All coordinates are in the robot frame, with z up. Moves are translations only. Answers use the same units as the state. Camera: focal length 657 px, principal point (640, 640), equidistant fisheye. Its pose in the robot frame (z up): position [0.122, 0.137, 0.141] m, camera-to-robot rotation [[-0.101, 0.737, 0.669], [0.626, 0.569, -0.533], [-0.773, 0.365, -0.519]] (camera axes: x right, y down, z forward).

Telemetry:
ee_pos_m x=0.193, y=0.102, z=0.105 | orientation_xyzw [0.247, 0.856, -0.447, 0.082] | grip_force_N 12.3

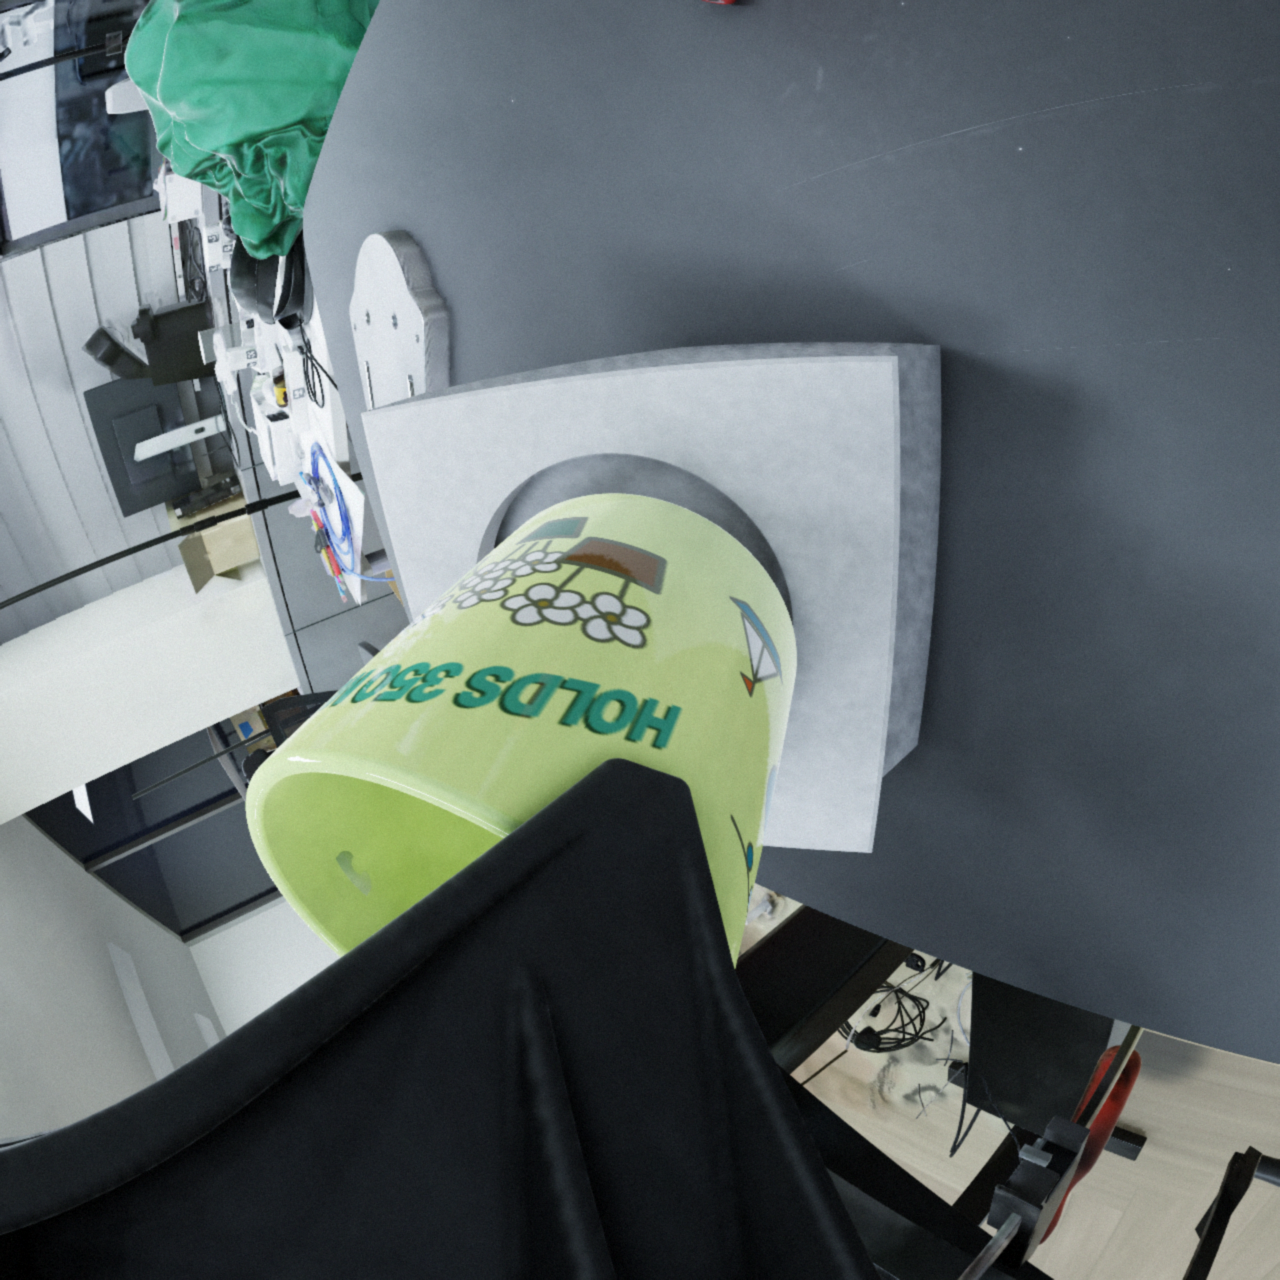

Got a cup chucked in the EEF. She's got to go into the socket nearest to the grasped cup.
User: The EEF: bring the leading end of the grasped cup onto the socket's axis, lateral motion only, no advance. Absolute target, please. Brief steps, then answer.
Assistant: Now at x=0.193, y=0.102, z=0.105
Move by x=-0.003, y=-0.005, z=0.003
x: 0.193 - 0.003 = 0.190
y: 0.102 - 0.005 = 0.097
z: 0.105 + 0.003 = 0.108
So: x=0.190, y=0.097, z=0.108
